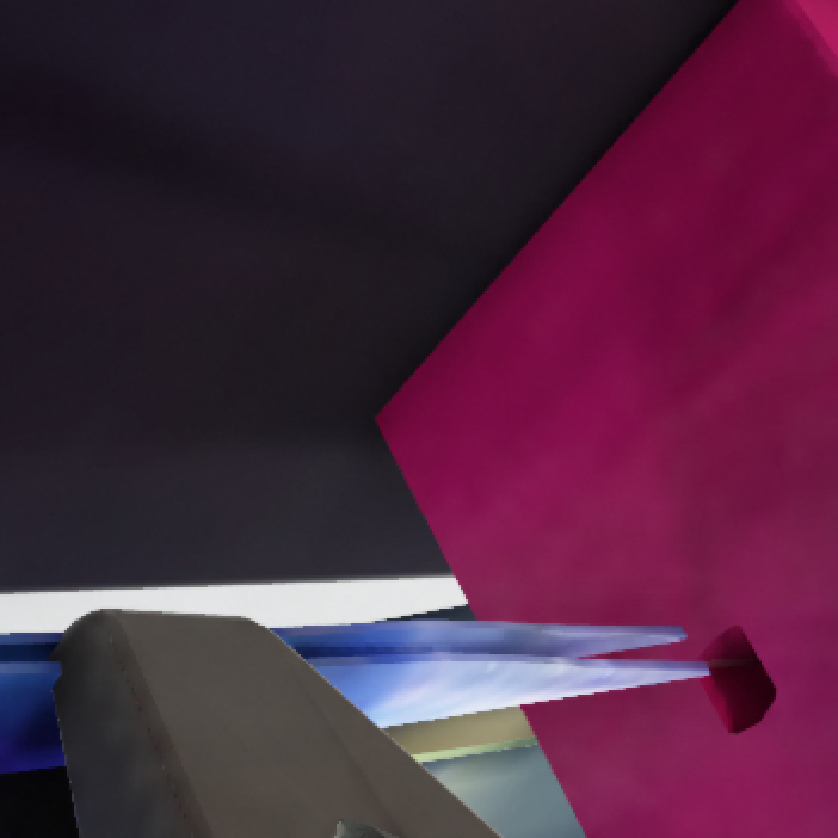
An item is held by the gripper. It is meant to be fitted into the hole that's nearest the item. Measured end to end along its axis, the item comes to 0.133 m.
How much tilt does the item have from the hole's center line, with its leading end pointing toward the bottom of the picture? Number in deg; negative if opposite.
-1

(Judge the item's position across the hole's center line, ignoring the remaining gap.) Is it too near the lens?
No

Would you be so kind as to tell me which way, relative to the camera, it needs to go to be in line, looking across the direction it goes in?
Toward the camera

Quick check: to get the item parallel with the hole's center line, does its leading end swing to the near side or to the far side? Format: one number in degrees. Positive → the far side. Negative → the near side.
-17
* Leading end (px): (692, 651)
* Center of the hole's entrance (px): (735, 681)
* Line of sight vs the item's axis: 23°
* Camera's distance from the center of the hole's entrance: 19.1 cm
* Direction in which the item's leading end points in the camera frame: [0.45, 0.14, 0.88]
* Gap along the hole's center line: 2.4 mm
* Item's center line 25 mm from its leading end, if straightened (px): (468, 663)
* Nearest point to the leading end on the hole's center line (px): (716, 683)
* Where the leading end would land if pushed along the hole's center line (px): (711, 650)
